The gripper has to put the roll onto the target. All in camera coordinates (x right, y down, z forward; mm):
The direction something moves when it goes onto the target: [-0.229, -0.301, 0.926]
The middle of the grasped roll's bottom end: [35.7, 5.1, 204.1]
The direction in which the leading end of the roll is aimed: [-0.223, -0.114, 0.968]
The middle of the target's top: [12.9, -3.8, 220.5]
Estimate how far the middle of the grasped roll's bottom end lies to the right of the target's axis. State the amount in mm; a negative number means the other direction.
18.0
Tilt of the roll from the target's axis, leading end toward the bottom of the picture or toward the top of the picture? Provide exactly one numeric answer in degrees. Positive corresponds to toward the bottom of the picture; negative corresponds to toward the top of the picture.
11
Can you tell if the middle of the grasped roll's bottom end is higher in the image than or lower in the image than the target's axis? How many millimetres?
3.4 mm lower
